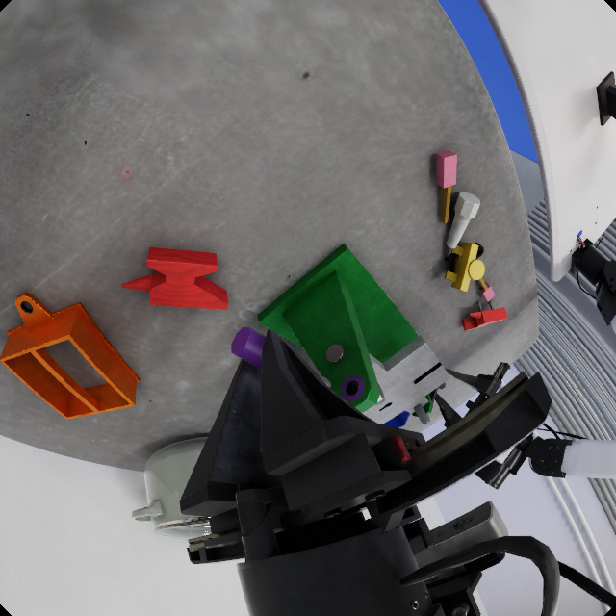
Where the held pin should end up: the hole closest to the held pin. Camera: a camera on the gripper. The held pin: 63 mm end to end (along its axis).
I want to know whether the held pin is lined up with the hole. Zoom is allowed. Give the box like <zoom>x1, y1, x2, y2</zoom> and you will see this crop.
<zoom>290, 330, 390, 430</zoom>
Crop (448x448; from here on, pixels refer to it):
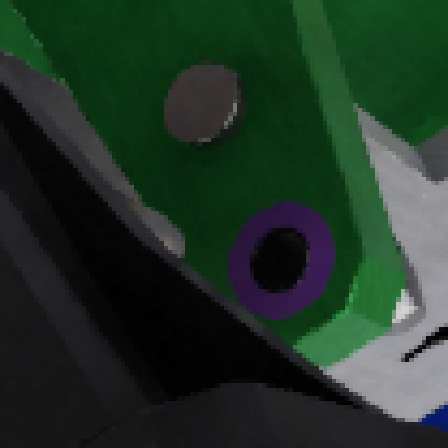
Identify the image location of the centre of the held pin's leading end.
(168,252)
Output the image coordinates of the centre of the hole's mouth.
(280,259)
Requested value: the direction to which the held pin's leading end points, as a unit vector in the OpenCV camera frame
[0.68, 0.49, 0.55]
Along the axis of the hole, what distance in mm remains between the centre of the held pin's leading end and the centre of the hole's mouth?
29.6 mm
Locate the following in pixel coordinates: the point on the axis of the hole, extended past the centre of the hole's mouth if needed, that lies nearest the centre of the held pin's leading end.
(171,208)
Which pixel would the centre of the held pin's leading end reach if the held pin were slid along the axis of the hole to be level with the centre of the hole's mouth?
(279,299)
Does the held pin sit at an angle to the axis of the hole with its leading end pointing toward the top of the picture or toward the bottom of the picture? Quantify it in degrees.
Hard to tell from this view: somewhere between 2.0° up and 33.0° down. I'd look again from closer, or from another side.
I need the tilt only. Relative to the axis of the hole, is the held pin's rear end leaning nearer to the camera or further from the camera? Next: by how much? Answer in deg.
Hard to tell from this view: somewhere between 2.0° nearer and 34.0° further. I'd look again from closer, or from another side.
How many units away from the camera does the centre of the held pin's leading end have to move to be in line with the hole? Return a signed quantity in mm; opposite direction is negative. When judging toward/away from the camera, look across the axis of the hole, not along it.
2.7
